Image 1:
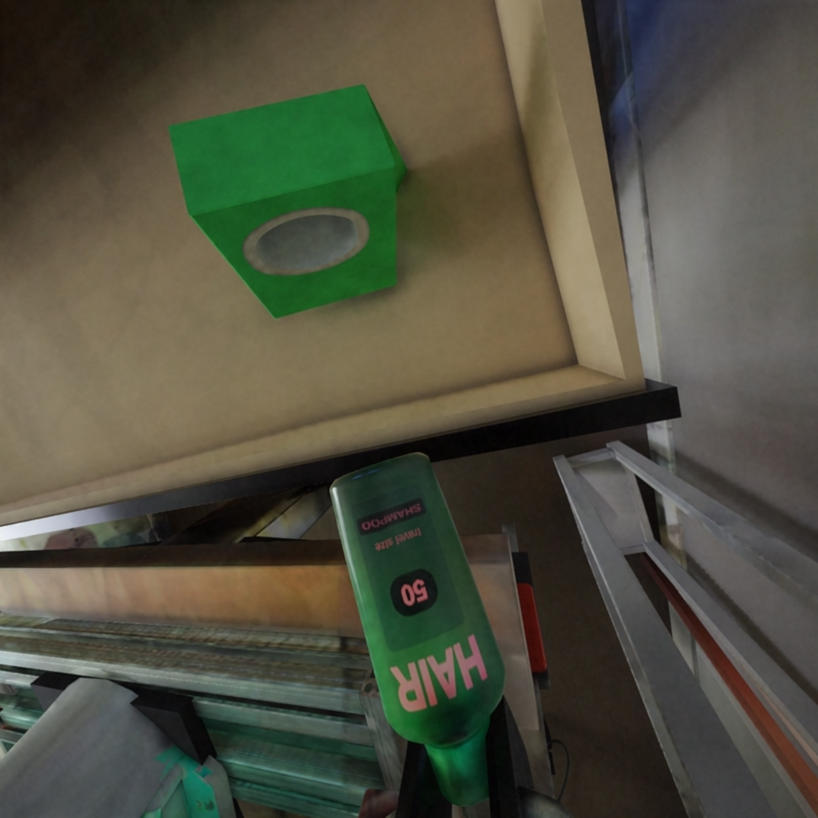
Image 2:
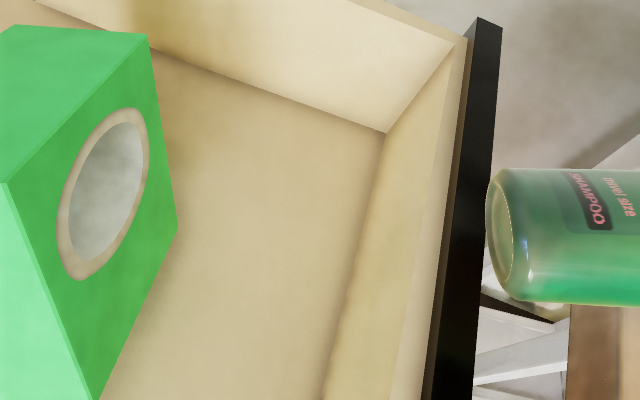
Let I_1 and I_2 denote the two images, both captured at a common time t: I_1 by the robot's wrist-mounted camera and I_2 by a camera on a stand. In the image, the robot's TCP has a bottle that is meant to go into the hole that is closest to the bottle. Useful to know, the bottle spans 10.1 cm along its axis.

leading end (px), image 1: [377, 466]
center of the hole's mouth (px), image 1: [309, 244]
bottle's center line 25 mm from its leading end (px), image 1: [397, 530]
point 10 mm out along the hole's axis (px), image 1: [315, 263]
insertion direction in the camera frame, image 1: [-0.32, -0.93, 0.18]
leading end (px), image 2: [497, 229]
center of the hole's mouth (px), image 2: [111, 186]
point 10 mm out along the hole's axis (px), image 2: [148, 190]
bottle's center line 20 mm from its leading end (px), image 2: [577, 232]
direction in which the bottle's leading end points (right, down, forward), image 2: [-1.00, -0.03, 0.08]
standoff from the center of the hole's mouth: 102 mm
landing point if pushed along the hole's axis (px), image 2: [112, 196]
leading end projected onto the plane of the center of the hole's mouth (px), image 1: [310, 249]
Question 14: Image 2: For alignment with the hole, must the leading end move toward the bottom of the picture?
no
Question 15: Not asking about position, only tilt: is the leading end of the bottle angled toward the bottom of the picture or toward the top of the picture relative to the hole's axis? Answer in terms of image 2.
down
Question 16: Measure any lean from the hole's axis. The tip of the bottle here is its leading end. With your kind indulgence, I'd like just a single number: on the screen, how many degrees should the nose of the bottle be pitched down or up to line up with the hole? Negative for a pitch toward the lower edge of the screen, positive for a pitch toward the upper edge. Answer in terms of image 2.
+3°
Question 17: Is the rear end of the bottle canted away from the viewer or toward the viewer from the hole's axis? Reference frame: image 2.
toward
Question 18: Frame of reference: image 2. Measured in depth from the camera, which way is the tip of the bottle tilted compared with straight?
Away from the camera
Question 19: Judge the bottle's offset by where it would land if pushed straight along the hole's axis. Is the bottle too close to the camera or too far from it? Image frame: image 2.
Too far
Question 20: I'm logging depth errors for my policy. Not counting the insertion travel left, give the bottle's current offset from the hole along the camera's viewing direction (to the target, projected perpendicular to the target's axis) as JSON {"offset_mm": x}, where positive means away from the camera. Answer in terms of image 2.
{"offset_mm": 2}
